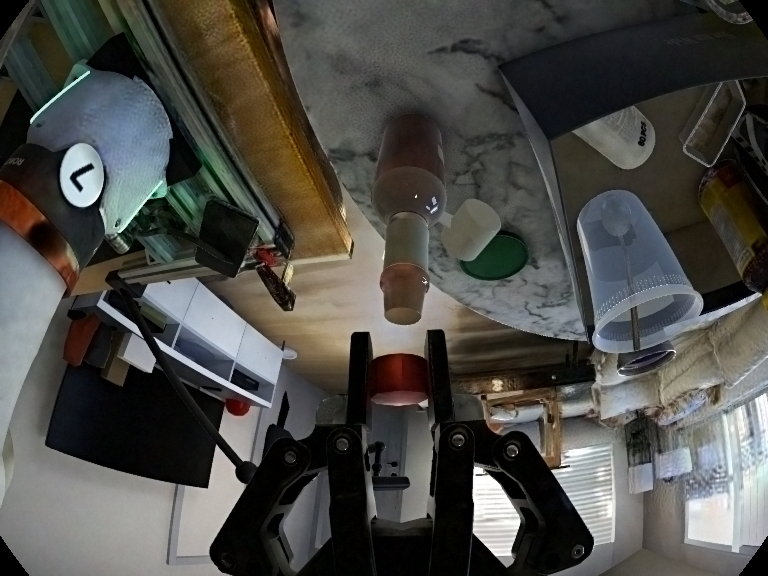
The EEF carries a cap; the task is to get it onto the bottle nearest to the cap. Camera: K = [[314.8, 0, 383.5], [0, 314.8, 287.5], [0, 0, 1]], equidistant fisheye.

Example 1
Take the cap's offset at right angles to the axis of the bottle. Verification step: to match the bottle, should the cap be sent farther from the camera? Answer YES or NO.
YES
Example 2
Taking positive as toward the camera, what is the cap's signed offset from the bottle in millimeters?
+11 mm
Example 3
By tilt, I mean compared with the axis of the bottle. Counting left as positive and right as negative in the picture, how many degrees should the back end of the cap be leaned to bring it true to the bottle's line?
5°
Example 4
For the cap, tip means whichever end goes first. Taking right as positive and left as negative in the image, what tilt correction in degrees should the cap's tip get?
5°
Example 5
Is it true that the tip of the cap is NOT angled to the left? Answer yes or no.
no
